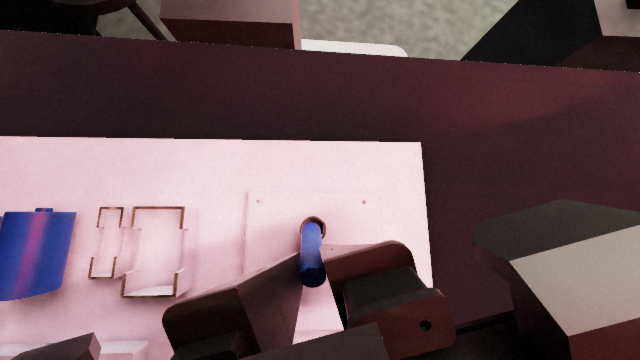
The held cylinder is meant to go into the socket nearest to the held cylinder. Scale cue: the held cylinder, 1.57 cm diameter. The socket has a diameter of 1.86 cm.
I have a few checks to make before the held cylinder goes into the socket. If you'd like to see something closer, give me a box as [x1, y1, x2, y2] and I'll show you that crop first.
[240, 160, 370, 290]
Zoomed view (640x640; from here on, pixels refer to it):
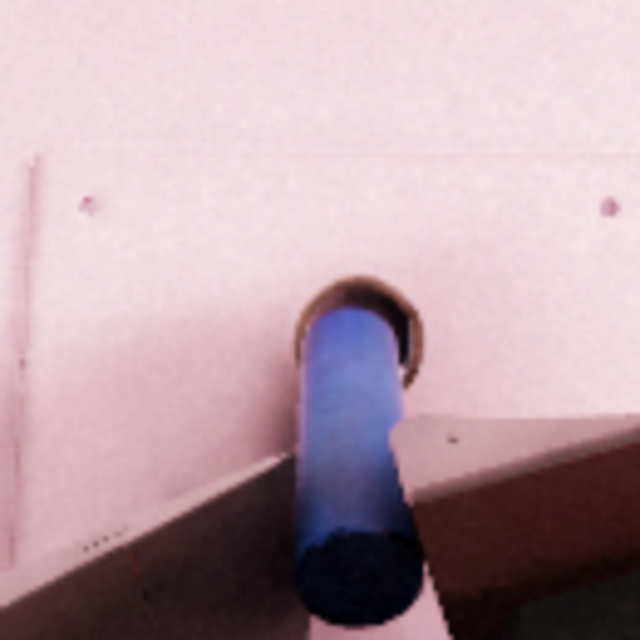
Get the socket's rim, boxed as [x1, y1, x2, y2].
[303, 286, 413, 398]
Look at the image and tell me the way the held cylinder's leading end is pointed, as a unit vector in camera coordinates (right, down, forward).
[-0.07, -0.32, 0.94]
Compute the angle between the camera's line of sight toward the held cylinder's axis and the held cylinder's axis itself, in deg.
33 degrees
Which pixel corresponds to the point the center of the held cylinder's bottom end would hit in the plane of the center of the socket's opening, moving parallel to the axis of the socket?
x=349, y=344
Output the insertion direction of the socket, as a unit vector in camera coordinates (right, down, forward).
[-0.04, 0.16, 0.99]
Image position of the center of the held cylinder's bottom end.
x=349, y=347
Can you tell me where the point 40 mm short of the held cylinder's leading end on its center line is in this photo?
x=357, y=524
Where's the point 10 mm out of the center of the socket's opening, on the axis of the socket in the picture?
x=359, y=347
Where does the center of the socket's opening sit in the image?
x=359, y=341
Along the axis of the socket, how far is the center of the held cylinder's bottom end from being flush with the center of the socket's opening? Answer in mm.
Hard to tell when looking along the axis: roughly 0 to 19 mm. A side view would help.
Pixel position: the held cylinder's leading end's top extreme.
x=350, y=305
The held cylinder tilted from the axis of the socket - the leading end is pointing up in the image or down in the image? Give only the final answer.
Up
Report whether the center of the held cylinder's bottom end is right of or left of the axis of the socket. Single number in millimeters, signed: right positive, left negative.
-1.7
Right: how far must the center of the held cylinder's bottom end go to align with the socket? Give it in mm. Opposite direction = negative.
1.7
